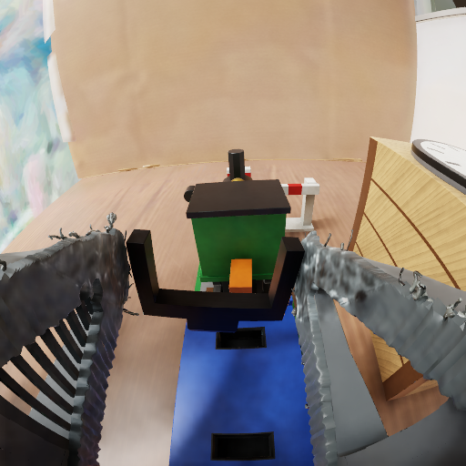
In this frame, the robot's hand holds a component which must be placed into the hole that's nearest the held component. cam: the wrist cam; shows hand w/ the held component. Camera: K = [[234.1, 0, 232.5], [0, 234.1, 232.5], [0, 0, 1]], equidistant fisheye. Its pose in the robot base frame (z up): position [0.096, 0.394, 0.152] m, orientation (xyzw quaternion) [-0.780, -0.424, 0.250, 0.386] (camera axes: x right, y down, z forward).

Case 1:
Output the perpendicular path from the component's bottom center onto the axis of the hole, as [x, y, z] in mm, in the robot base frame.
[2.8, 11.2, 0.0]

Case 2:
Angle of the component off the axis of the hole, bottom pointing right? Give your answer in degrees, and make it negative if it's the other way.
-8

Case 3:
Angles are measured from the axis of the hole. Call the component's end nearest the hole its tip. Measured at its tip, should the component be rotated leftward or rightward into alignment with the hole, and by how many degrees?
Rightward, 8°

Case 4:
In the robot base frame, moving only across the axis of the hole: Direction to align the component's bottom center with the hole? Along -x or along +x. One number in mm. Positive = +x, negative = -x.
2.8

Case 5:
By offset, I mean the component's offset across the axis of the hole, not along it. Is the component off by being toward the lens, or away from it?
Toward the lens, 1.7 mm.

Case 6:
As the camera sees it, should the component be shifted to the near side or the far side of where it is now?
the far side

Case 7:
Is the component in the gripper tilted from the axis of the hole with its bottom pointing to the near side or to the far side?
Near side

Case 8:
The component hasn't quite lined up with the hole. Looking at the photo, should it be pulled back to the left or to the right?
It should be pulled back to the right.

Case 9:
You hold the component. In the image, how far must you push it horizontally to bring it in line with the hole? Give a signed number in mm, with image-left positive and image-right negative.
-11.5 mm

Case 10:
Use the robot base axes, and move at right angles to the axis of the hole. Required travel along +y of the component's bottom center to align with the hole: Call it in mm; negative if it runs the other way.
11.2

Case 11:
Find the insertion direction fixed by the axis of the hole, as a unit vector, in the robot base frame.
[0.00, 0.00, -1.00]
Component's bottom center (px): [212, 325]
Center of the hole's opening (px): [240, 338]
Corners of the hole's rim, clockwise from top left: [218, 330], [262, 328], [264, 345], [217, 347]
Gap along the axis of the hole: 17.5 mm
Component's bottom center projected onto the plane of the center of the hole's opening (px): [217, 344]
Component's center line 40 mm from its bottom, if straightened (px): [196, 253]
